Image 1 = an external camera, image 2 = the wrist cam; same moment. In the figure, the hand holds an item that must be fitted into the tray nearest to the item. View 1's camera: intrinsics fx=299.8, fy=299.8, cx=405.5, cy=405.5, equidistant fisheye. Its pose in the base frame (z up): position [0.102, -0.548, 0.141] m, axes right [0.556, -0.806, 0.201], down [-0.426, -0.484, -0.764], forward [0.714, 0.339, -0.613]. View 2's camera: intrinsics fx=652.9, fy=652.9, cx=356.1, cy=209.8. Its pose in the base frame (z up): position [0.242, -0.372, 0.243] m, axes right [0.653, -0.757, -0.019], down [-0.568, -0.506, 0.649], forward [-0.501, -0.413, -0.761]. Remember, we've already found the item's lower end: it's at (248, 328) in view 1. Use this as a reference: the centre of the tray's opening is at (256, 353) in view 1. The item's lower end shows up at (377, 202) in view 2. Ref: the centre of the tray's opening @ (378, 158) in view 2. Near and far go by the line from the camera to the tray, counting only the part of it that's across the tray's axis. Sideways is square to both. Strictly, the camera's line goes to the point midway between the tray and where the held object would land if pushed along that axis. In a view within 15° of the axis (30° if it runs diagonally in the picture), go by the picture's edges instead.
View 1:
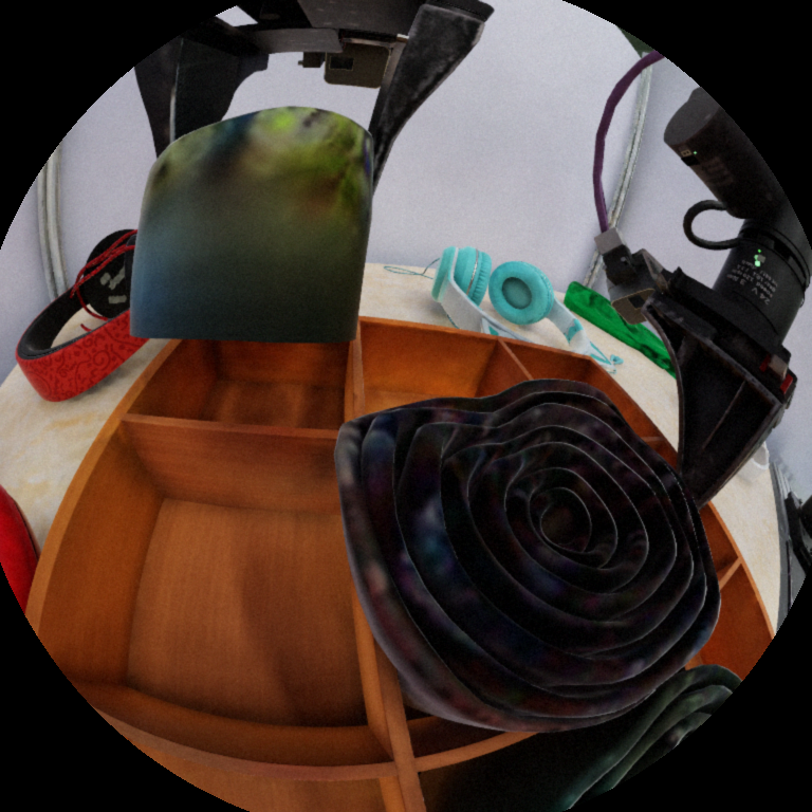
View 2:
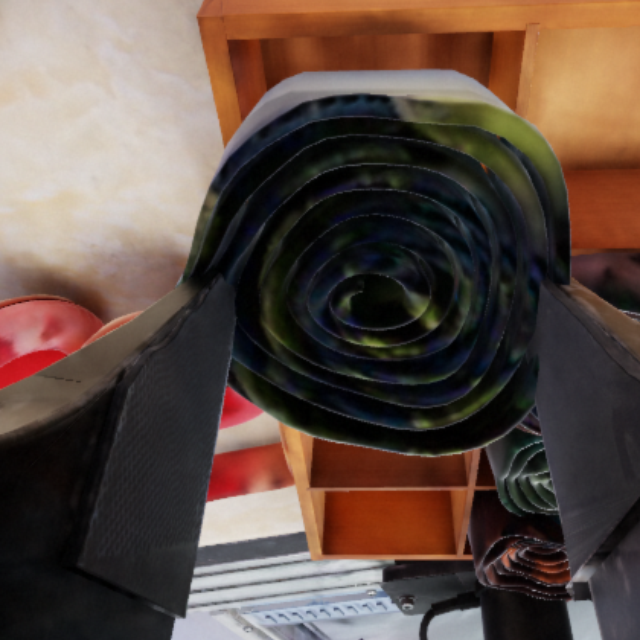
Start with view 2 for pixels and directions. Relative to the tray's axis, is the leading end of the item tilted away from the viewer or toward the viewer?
away
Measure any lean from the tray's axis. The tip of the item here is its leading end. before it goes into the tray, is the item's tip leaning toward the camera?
no
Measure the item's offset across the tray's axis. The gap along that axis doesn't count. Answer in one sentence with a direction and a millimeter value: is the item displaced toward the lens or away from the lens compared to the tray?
It is displaced 6 mm away from the lens.
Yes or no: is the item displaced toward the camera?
No
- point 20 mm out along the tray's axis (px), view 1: (253, 307)
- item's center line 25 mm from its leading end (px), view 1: (254, 259)
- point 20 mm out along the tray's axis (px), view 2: (378, 199)
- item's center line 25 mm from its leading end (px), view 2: (376, 233)
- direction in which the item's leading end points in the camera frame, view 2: [0.04, -0.34, 0.94]
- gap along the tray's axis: 14 mm
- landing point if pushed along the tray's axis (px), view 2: (377, 173)
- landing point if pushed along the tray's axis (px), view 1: (251, 361)
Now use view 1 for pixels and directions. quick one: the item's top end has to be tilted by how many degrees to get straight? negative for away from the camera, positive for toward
+20°
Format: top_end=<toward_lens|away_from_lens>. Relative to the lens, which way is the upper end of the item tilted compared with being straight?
top_end=away_from_lens
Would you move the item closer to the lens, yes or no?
No
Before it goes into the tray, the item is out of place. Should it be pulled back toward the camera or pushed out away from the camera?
Pushed out
